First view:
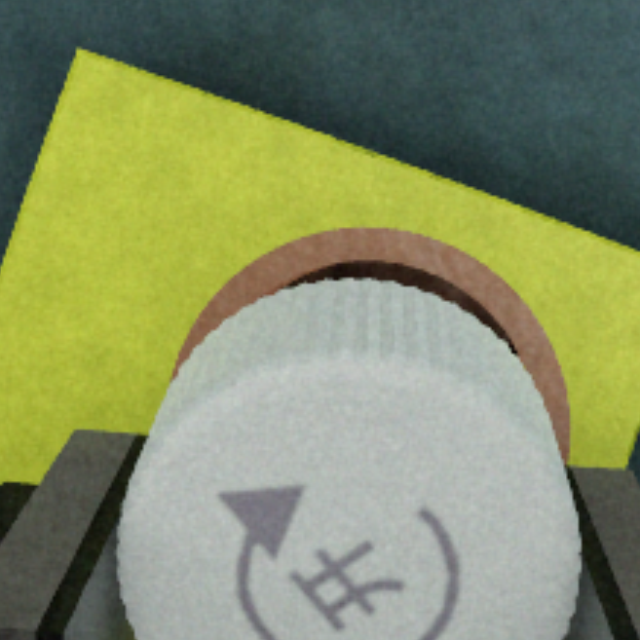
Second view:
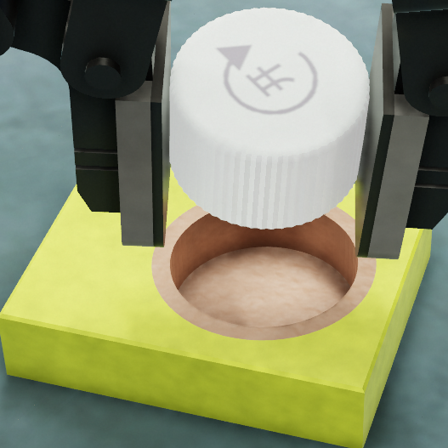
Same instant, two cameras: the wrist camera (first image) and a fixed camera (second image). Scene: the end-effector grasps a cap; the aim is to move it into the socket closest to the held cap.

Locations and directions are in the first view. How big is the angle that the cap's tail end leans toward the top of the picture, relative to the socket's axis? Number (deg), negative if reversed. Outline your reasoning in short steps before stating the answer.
Leading end at (353, 473)
10 mm back along its center line: (350, 527)
If it were straight, that would be at (343, 496)
The difference has a component of 31.3 px toward the bottom of the picture
At about 13.76 px/mm, that's 31.3 / 13.76 = 2.3 mm
Its tail end leans asin(2.3 / 10) = 13° that way, so its leading end points toward the top of the picture
Final answer: -13
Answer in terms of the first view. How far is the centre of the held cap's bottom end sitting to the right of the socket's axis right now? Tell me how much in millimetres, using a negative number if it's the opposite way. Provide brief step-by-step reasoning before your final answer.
Leading end at (353, 473), socket at (366, 432)
Gap along the axis ≈ 24.1 mm
Pushed straight in, it lands at (371, 432)
Its miss has a component of 5.4 px right
Scale that way ≈ 10.45 px/mm
Offset = 5.4 / 10.45 = 0.5 mm
Final answer: +0.5
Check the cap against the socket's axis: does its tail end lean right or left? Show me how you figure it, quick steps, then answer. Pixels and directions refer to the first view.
Leading end at (353, 473)
10 mm back along its center line: (350, 527)
If it were straight, that would be at (343, 496)
The difference has a component of 6.7 px right
At about 13.99 px/mm, that's 6.7 / 13.99 = 0.5 mm
Its tail end leans asin(0.5 / 10) = 3° that way, so its leading end points left
Final answer: right
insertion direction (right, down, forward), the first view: [0.03, -0.09, 1.00]
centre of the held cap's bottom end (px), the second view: (264, 152)
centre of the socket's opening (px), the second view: (263, 261)
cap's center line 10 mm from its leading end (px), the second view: (268, 113)
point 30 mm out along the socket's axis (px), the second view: (261, 123)
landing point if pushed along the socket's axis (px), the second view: (266, 261)
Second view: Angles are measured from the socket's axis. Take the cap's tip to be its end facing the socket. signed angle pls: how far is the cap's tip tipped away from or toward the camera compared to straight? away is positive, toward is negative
+13°
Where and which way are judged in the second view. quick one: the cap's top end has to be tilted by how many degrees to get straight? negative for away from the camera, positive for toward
-13°
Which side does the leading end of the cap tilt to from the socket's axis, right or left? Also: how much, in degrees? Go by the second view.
left, 3°
